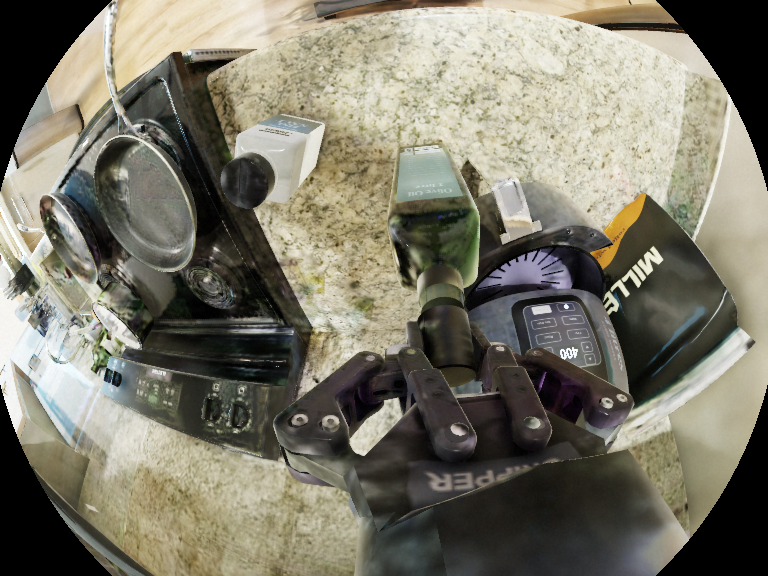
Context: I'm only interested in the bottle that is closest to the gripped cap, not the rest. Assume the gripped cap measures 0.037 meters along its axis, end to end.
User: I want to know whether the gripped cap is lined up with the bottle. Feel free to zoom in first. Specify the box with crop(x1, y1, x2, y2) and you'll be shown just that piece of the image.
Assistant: crop(380, 270, 530, 420)
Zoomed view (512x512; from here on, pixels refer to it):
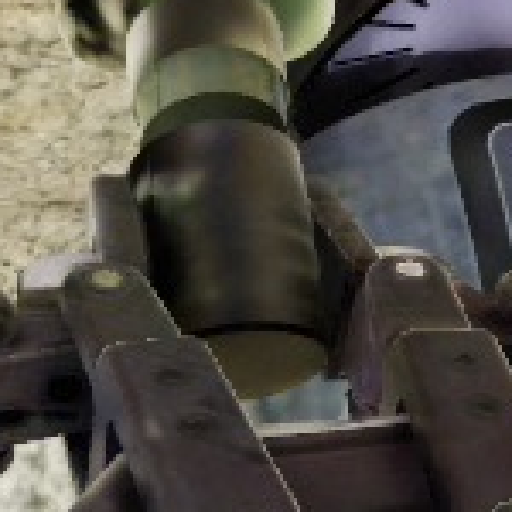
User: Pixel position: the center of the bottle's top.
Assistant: [214, 144]
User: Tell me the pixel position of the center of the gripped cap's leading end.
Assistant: [213, 173]
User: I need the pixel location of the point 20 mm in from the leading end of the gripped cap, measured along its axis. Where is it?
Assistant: [225, 273]
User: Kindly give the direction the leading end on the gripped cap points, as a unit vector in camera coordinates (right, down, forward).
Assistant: [0.03, -0.75, 0.67]
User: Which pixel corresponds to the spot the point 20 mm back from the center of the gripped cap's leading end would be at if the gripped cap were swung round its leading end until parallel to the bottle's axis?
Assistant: [221, 268]
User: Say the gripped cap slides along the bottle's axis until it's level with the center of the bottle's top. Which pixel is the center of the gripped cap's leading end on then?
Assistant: [210, 136]
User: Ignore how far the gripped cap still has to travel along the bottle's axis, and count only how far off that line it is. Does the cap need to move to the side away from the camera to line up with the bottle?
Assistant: Yes
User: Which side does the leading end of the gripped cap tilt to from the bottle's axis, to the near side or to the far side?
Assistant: near side
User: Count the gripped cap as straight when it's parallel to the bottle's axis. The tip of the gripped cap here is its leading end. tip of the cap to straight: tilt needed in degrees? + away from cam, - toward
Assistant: +5°
